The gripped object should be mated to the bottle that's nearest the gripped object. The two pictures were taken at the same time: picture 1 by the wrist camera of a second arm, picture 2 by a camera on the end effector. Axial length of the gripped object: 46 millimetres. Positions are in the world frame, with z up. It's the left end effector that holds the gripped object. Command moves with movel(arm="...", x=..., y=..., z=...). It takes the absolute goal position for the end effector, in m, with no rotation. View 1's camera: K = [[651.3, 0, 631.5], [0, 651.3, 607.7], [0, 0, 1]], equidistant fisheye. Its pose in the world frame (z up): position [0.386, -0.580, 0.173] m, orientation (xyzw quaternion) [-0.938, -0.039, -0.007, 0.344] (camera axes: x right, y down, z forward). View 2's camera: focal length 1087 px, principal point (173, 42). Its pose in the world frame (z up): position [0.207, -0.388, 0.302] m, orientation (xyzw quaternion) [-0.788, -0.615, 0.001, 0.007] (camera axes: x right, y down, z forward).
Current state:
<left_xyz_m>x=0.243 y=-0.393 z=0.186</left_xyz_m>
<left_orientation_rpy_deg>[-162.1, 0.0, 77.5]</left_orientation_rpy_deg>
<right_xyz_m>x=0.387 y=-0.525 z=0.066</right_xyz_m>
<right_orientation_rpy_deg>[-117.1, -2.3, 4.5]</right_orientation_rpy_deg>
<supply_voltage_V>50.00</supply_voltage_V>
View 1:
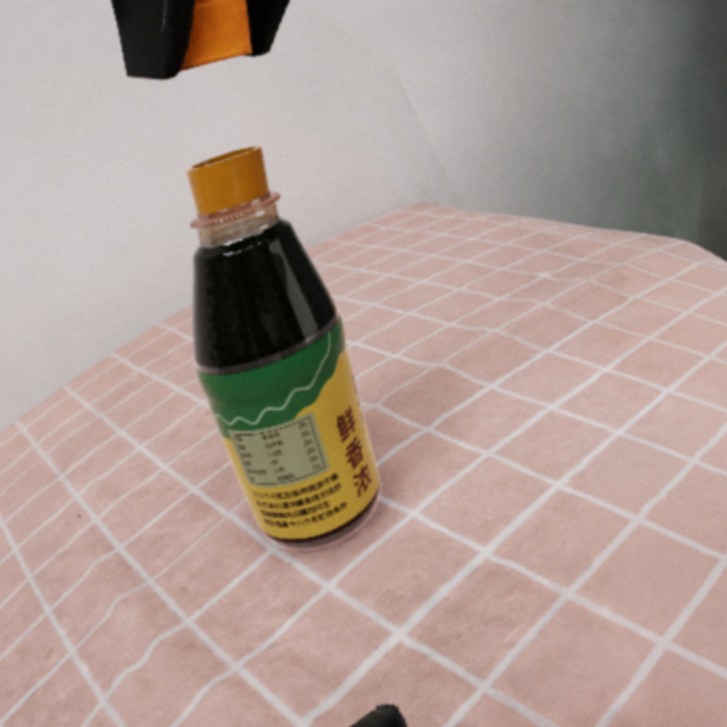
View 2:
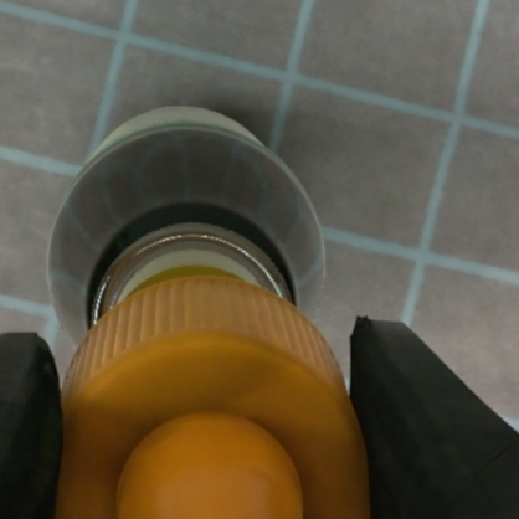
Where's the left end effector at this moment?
x=0.243 y=-0.393 z=0.186
